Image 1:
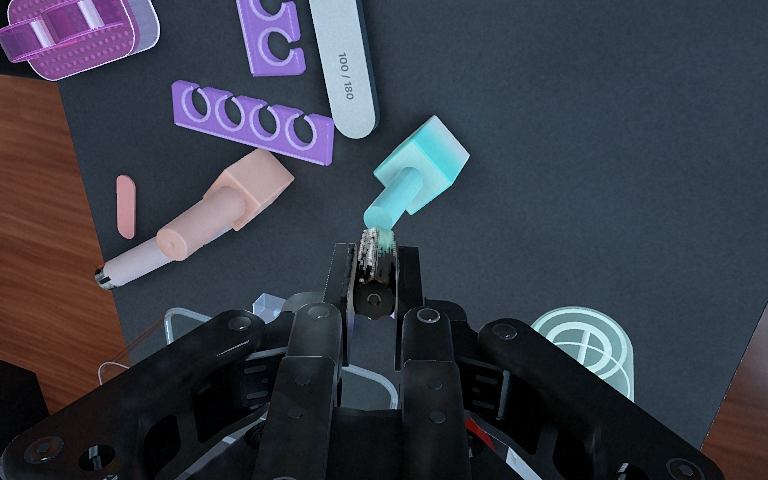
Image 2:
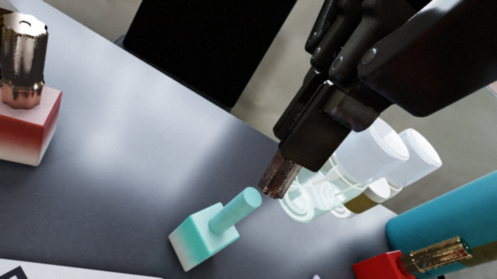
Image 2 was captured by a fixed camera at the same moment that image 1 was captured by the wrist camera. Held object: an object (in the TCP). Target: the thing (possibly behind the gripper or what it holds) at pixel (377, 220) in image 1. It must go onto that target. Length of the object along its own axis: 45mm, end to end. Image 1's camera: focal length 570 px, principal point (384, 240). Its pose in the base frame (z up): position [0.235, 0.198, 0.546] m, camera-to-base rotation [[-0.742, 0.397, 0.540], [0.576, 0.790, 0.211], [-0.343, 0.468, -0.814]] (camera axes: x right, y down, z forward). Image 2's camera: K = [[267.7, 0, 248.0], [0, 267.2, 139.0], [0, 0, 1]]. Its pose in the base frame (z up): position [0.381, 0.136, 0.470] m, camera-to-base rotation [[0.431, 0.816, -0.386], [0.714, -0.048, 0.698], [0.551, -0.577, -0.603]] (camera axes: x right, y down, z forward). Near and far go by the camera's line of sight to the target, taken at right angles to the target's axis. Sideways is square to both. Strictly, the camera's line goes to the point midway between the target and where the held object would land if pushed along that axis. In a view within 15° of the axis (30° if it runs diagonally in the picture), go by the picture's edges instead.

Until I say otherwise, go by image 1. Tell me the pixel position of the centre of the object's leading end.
(377, 244)
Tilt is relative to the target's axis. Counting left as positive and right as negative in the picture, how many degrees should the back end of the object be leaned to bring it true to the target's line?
11.1°
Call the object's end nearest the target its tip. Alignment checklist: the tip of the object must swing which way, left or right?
right
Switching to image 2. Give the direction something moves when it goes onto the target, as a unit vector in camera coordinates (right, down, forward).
[-0.55, 0.58, 0.60]
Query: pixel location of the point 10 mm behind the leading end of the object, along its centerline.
(279, 174)
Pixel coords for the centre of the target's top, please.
(252, 196)
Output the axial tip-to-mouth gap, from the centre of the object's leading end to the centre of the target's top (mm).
8.2
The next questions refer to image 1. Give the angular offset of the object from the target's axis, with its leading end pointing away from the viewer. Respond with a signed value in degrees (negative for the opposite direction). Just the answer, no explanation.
18.0
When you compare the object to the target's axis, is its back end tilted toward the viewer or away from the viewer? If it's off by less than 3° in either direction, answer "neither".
toward
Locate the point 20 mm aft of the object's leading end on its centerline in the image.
(376, 266)
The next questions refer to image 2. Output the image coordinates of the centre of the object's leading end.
(270, 189)
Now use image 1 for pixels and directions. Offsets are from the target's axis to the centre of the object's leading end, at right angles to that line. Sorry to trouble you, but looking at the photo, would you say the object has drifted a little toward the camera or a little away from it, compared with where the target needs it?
away
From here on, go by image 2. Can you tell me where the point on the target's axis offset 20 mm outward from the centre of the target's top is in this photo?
(275, 178)
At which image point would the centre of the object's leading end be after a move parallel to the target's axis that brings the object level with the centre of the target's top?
(261, 196)
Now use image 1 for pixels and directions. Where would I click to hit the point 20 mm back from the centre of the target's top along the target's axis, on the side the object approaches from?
(358, 245)
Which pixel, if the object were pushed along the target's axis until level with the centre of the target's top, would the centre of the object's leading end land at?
(385, 234)
